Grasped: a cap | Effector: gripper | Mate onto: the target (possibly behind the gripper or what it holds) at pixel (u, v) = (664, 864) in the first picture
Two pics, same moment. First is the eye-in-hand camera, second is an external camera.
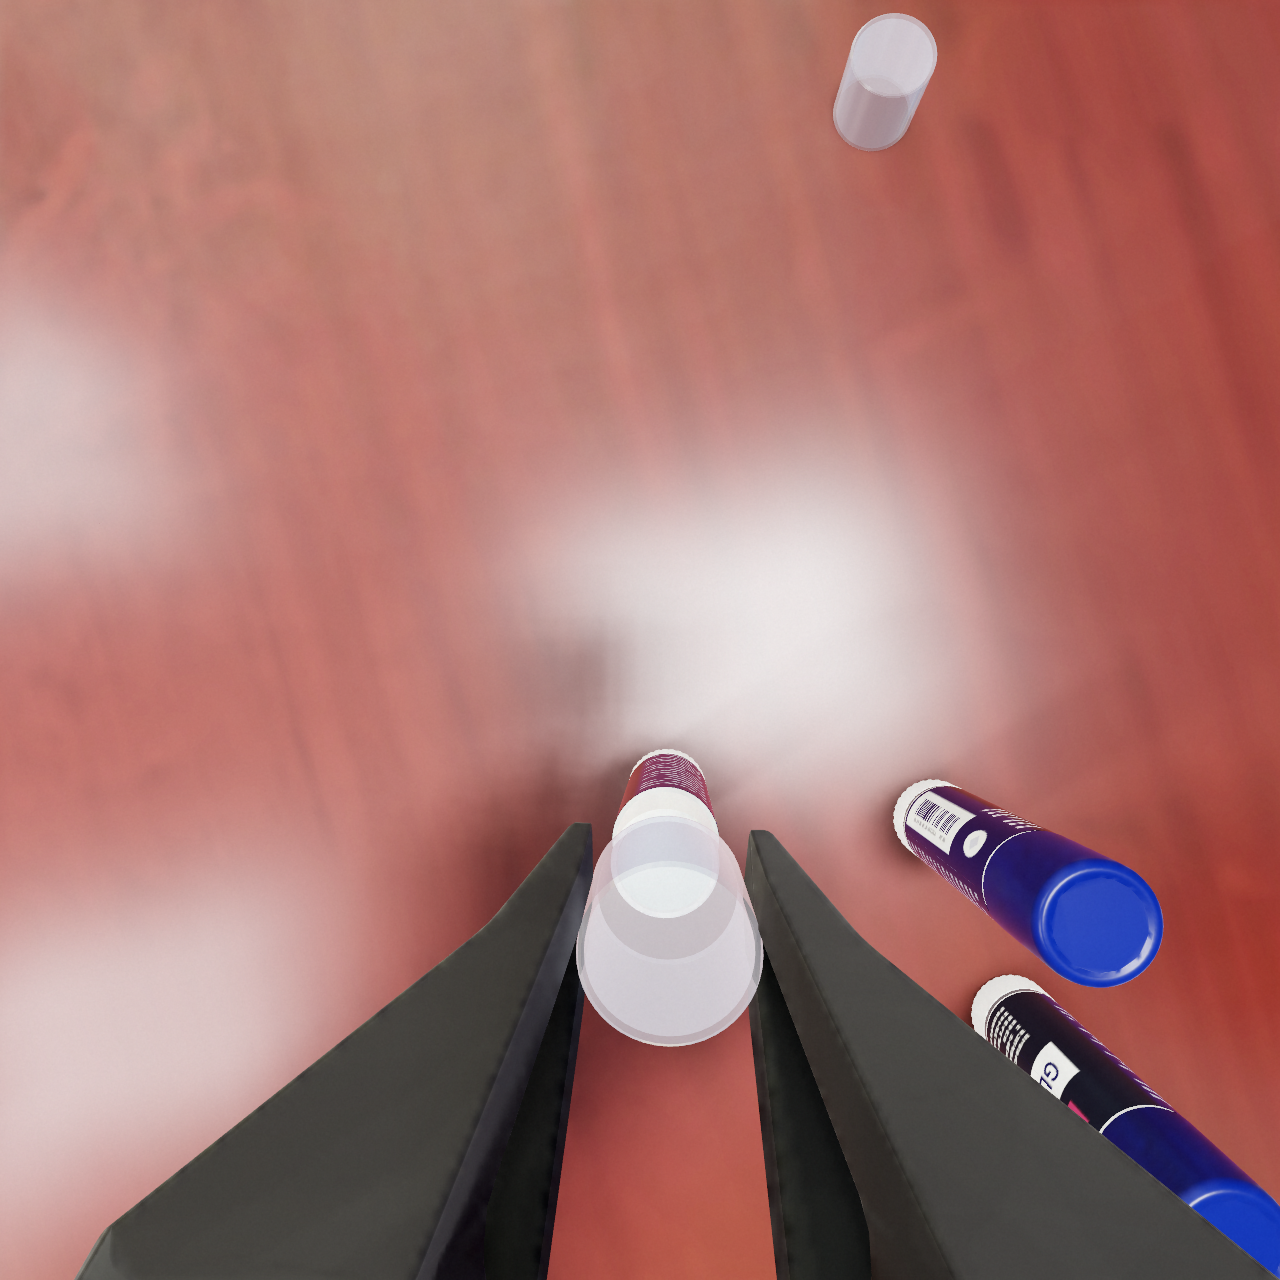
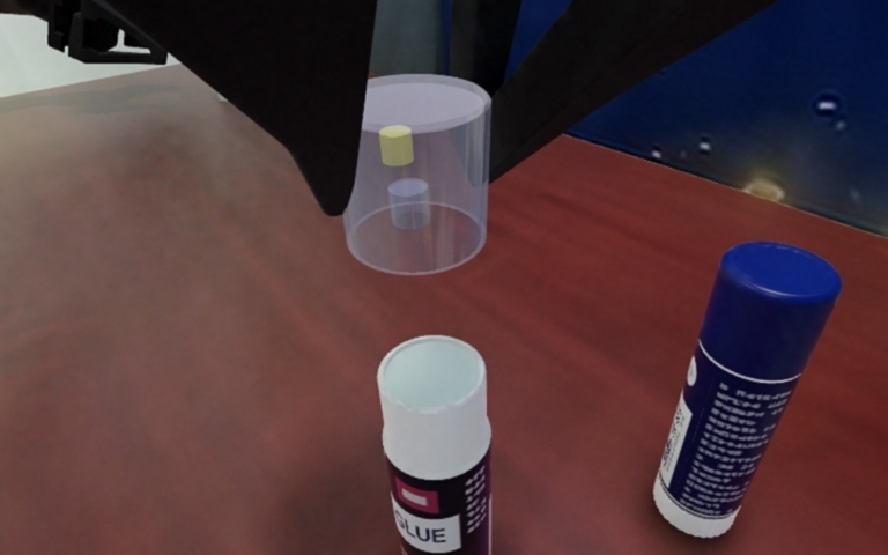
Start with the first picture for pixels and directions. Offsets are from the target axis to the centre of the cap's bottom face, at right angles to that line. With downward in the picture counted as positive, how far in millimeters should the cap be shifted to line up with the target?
+4.0 mm
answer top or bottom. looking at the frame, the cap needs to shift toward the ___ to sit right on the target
bottom
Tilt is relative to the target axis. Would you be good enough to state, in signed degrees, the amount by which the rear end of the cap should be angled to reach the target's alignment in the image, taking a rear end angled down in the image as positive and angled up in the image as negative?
-2°
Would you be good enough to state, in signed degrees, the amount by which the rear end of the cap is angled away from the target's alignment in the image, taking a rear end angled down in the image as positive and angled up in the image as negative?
+2°
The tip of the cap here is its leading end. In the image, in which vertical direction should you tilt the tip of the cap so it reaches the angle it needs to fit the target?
Down
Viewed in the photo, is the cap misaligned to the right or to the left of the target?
Right
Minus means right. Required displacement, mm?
0.7 mm
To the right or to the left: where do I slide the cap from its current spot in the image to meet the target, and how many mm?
To the left, 0.7 mm
